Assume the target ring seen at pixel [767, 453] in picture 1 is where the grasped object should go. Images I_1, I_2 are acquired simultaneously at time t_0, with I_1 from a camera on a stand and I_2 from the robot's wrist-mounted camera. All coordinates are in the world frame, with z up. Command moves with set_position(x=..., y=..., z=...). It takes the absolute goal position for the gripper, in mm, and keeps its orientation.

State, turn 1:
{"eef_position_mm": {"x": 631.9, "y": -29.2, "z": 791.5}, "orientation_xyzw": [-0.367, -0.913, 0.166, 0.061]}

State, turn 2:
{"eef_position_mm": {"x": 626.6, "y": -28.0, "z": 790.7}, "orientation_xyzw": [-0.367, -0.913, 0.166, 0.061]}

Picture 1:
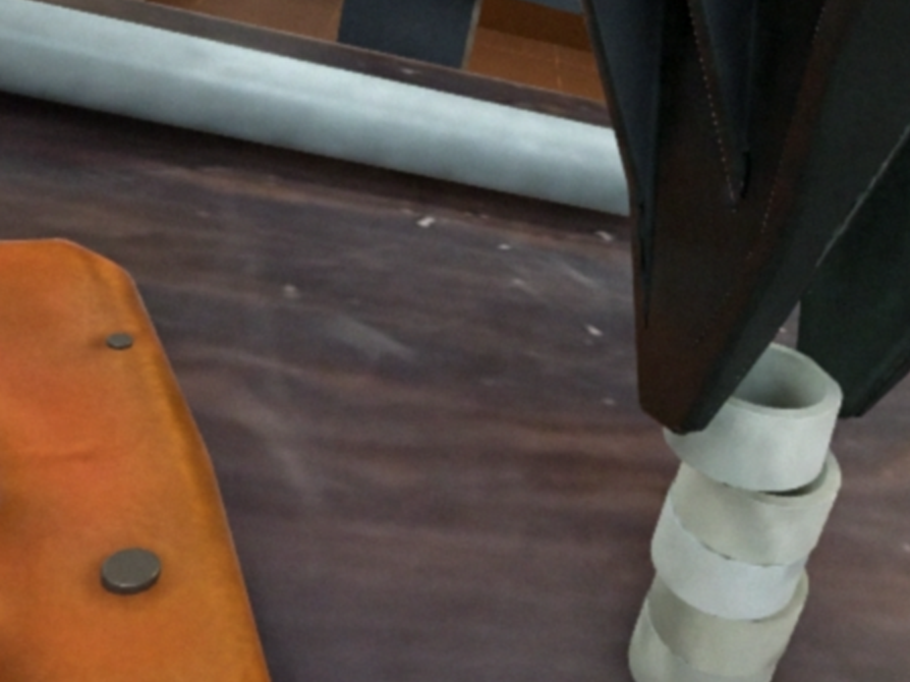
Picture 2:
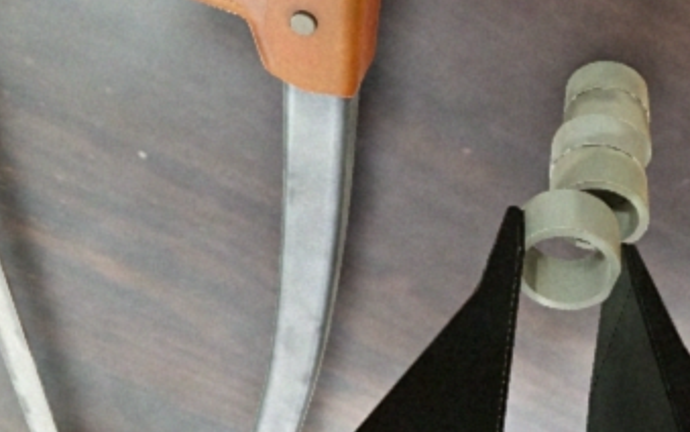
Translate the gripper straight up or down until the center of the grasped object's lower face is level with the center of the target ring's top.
set_position(x=626.6, y=-28.0, z=787.3)
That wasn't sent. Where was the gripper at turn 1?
{"x": 631.9, "y": -29.2, "z": 791.5}
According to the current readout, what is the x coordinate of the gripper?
626.6 mm
